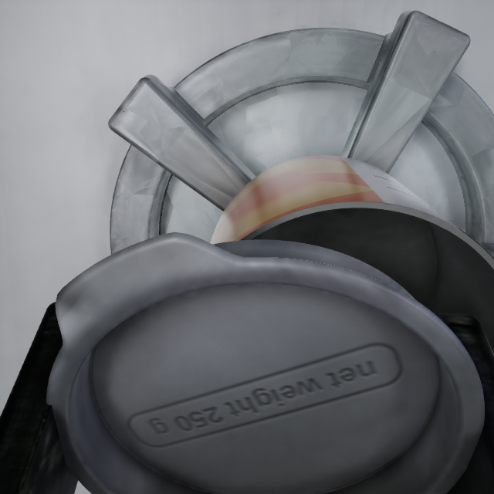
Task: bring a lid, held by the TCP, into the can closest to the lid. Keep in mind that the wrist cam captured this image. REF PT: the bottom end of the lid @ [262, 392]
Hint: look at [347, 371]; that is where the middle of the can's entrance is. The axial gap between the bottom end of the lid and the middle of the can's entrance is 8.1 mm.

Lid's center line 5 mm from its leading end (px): [261, 416]
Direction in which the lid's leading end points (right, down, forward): [0.04, -0.52, 0.86]
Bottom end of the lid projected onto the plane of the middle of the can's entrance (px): [262, 366]
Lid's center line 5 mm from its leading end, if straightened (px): [261, 411]
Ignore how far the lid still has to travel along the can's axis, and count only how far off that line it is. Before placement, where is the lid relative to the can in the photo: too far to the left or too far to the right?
It's too far to the left.
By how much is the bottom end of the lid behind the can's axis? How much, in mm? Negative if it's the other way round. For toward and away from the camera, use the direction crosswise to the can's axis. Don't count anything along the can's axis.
-2.8
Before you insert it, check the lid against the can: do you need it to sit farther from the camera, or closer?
Farther
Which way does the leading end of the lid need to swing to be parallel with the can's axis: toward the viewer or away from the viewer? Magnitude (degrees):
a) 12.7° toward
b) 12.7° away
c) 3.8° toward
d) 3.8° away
b
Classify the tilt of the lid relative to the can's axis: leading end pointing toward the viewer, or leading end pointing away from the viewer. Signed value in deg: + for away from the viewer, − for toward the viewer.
-12.7
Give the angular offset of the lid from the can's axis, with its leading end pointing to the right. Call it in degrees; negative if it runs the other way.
1.5
